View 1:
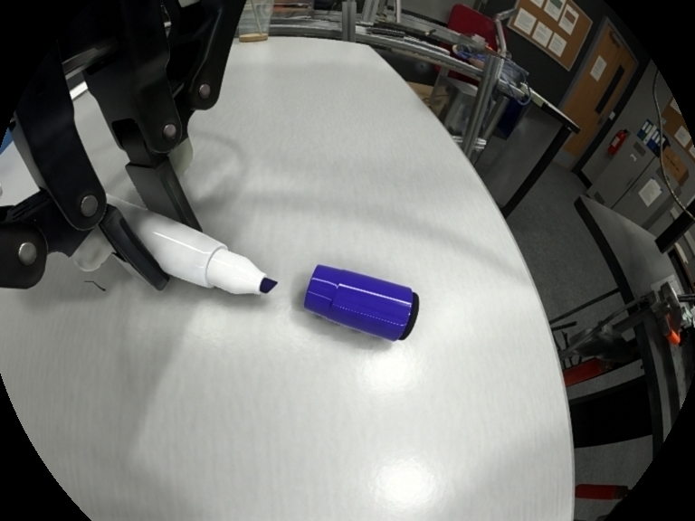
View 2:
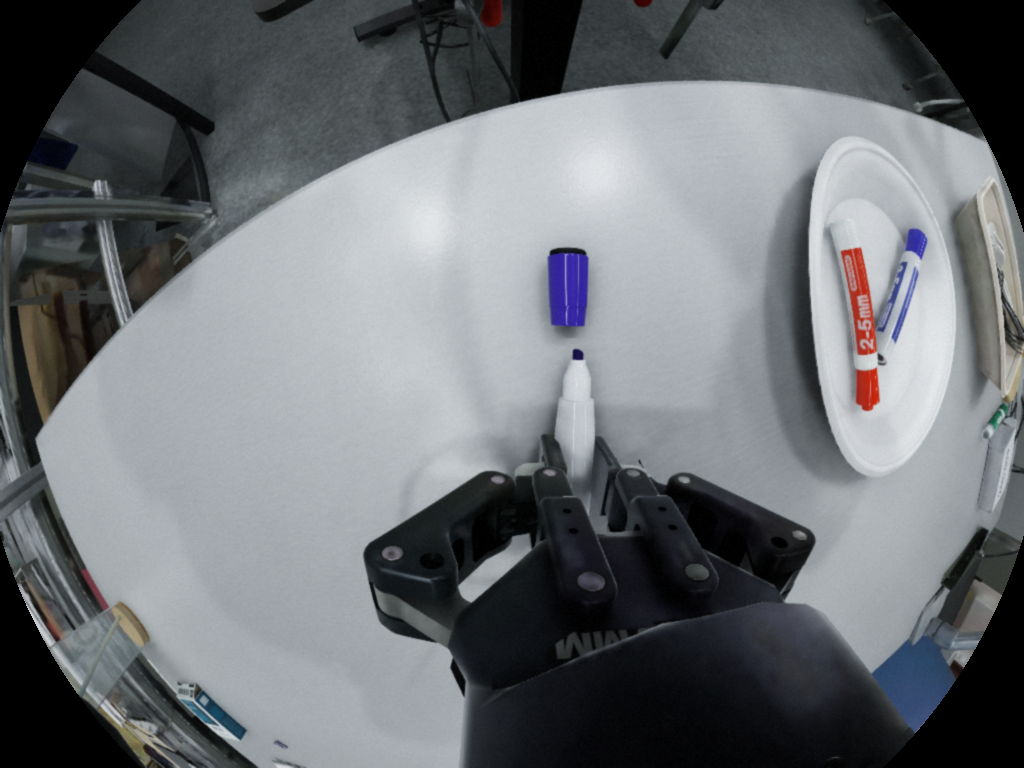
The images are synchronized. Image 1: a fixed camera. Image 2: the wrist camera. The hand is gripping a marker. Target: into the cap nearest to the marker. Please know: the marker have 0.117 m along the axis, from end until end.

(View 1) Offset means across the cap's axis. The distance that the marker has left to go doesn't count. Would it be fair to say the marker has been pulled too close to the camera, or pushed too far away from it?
pulled

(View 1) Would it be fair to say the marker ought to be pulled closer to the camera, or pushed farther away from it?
pushed

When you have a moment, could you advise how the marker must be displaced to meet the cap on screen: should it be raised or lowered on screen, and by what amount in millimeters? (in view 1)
Raised, 3.5 mm

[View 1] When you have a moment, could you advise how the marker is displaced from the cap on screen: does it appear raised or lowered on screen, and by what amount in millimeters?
Lowered, 3.5 mm

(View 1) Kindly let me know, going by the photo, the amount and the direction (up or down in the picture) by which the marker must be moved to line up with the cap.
Up, 3.5 mm
